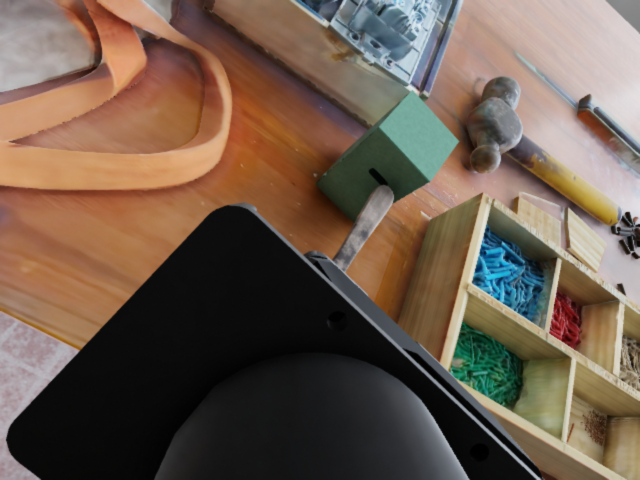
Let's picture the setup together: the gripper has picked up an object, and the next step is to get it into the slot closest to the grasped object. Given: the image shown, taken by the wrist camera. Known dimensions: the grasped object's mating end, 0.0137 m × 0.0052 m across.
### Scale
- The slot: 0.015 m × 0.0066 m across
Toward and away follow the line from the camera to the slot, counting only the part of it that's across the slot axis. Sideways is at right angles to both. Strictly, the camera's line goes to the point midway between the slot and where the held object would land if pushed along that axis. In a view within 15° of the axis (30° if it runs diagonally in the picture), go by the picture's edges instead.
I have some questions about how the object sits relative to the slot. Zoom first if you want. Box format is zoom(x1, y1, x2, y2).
zoom(330, 130, 450, 250)
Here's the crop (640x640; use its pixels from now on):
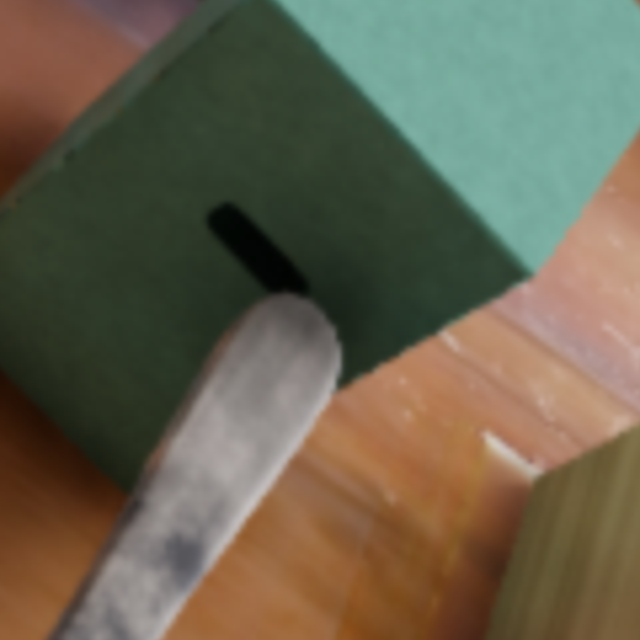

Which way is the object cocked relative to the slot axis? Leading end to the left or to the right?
Left

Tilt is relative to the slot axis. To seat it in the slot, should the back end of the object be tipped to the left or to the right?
left

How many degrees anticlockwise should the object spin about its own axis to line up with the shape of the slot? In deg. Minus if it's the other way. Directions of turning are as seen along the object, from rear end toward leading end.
-1

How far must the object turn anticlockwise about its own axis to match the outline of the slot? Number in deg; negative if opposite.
-1

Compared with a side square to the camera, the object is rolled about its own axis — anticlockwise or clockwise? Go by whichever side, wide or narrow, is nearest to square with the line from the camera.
Clockwise

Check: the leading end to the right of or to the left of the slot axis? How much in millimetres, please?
Right, 9 mm

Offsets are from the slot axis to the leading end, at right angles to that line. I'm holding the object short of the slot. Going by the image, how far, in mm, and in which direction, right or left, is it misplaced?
9 mm, right

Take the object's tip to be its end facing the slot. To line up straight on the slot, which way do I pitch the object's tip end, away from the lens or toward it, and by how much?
Toward the lens, 13°

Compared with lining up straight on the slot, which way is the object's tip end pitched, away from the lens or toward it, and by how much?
Away from the lens, 13°
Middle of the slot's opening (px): (258, 254)
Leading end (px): (308, 317)
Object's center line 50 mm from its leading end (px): (147, 566)
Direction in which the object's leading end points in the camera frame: [0.43, -0.59, 0.69]
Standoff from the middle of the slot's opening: 3 mm
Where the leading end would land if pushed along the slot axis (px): (321, 300)
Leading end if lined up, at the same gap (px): (244, 271)
